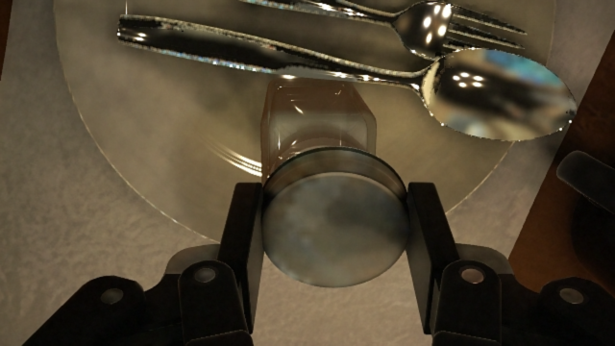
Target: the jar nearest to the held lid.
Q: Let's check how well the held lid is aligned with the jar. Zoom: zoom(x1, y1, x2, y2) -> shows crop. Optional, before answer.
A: zoom(210, 30, 490, 310)
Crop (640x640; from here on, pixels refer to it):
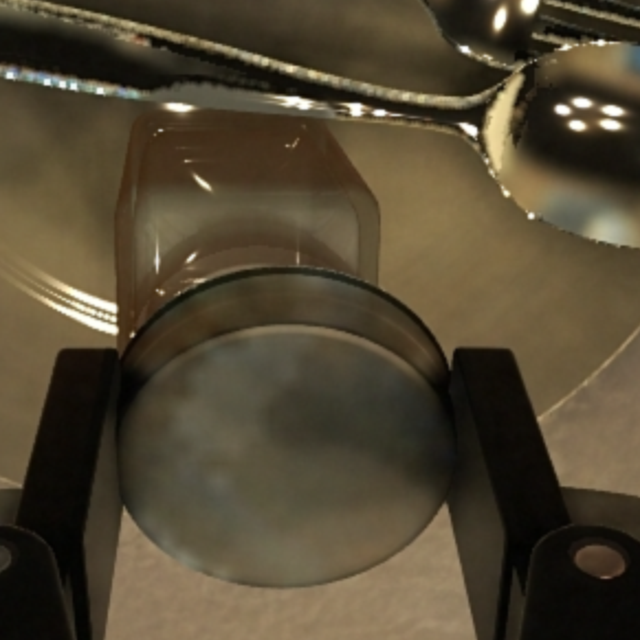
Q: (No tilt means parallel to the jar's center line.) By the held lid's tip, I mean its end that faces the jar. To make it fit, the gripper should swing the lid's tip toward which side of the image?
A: Left
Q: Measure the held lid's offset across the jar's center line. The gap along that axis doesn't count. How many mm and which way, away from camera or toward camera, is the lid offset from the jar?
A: 2 mm toward the camera.
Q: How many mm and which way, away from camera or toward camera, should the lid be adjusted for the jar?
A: 2 mm away from the camera.
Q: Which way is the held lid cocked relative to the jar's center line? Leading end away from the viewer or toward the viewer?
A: toward
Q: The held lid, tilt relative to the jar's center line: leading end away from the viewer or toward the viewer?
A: toward
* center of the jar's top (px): (255, 372)
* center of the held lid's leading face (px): (281, 409)
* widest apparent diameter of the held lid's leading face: 344 px
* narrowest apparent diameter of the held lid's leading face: 273 px
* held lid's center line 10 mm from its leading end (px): (284, 459)
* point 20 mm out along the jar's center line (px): (264, 424)
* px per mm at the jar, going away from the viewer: 6.6
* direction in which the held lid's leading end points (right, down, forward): [0.00, -0.55, 0.84]
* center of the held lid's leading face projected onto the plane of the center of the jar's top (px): (270, 356)
